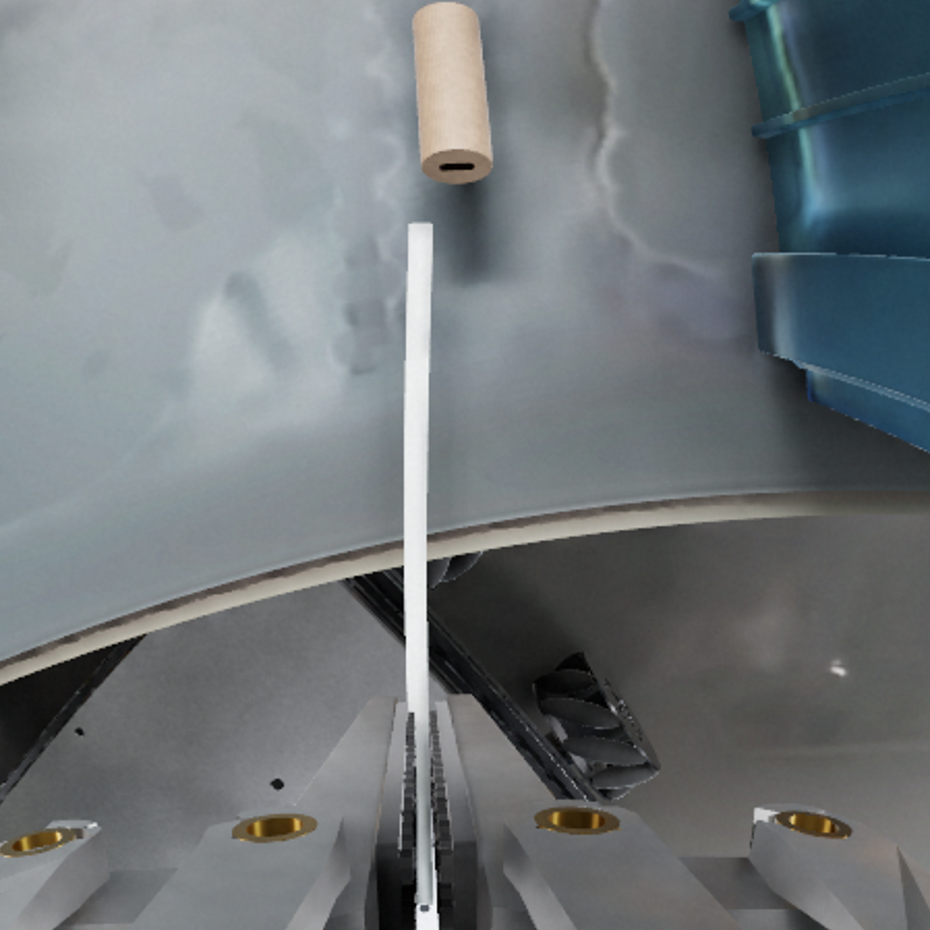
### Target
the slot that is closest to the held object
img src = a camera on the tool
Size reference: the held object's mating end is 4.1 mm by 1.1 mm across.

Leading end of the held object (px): (420, 223)
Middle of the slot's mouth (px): (456, 166)
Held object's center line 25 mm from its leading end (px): (422, 373)
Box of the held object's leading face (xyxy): [408, 222, 433, 225]
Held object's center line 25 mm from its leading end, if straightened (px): (426, 363)
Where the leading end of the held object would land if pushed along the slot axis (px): (418, 182)
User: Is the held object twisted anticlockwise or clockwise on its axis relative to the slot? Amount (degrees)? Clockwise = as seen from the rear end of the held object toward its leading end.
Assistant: Unclear from this view: probably between 27° clockwise and 8° anticlockwise. A closer look or another angle would help.
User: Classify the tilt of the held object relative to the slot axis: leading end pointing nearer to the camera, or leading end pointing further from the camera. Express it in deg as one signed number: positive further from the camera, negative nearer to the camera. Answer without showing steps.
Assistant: -16
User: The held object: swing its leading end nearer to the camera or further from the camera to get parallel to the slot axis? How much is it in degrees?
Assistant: 16° further
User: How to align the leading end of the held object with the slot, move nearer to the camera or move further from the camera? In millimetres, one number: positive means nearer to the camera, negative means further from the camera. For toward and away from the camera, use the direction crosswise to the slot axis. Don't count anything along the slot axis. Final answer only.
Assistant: 4
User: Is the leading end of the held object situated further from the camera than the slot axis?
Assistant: Yes
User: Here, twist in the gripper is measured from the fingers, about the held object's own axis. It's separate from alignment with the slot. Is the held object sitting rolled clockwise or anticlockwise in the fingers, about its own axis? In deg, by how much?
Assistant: Hard to tell from this view: somewhere between 10° clockwise and 25° anticlockwise. A closer look or another angle would help.
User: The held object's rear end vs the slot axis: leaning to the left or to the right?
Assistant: Left
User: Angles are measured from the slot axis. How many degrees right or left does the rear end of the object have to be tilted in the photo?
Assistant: 2° right.
